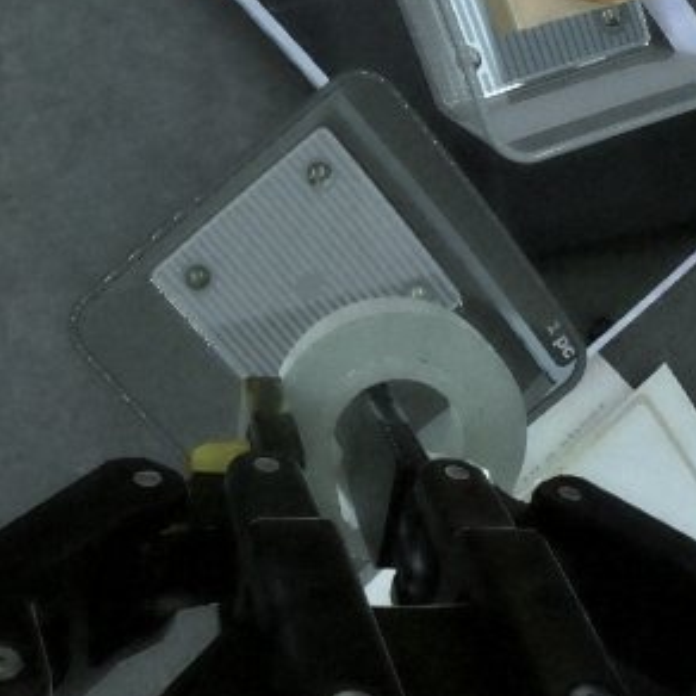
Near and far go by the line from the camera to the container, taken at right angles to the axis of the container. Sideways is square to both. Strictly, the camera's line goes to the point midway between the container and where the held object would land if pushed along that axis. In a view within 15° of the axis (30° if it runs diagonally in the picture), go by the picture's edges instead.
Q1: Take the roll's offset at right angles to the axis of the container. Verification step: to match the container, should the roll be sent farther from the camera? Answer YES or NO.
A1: NO

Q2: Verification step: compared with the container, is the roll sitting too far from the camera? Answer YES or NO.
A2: YES

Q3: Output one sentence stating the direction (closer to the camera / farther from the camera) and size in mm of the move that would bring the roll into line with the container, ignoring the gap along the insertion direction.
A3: Move it 13.6 mm closer to the camera.

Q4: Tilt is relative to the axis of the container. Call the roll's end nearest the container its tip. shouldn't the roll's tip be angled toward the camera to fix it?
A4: yes

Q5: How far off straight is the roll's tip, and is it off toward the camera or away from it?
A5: 5.0°, away from the camera

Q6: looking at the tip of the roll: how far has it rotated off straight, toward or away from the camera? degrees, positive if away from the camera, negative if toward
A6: +5.0°

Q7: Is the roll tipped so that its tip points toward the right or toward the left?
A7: Its tip points toward the right.

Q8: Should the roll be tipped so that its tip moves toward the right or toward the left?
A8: Its tip should move toward the left.

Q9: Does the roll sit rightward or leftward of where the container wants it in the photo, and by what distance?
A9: Rightward, 3.0 mm

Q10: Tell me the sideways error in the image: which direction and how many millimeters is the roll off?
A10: Right, 3.0 mm
